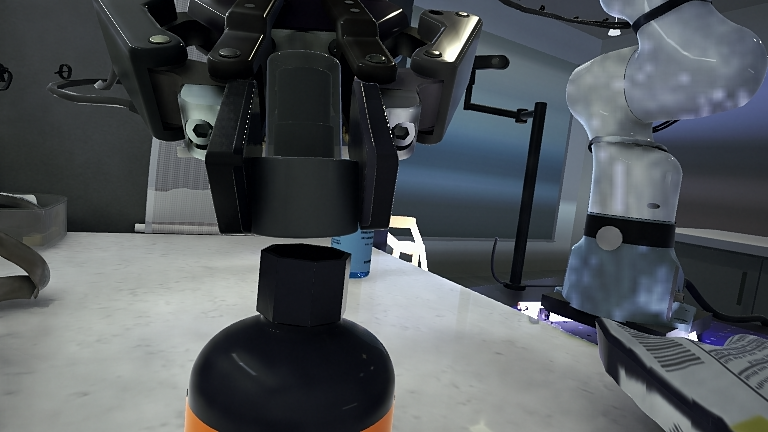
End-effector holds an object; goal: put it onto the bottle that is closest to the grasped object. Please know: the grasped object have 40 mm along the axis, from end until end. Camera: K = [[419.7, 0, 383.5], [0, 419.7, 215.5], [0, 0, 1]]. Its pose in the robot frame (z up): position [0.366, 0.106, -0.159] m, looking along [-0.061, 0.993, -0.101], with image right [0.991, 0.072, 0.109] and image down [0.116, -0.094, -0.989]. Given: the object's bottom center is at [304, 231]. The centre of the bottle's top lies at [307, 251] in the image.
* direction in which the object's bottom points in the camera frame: [-0.02, 1.00, 0.10]
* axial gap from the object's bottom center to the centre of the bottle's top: 0.004 m
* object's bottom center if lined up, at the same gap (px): [308, 234]
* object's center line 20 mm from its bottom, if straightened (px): [312, 147]
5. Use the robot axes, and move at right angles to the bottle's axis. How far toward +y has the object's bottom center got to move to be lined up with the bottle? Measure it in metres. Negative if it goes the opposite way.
-0.004
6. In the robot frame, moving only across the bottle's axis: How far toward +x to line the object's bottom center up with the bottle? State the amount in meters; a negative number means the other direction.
0.002
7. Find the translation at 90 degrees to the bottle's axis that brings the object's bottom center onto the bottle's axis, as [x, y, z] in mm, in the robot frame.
[2.1, -4.1, 0.0]
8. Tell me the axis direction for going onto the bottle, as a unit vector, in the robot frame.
[0.00, 0.00, -1.00]
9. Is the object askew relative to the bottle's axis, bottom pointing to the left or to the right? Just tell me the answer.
right
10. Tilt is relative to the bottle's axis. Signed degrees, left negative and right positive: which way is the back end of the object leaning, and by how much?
-5.0°
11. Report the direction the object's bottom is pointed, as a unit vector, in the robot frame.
[0.09, 0.00, -1.00]
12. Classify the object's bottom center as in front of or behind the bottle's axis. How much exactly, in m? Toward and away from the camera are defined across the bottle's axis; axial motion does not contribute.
0.005 m behind
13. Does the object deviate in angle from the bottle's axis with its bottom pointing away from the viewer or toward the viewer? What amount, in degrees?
1.2° toward
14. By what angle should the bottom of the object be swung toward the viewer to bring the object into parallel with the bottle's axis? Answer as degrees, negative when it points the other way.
-1.2
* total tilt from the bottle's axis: 5.2°
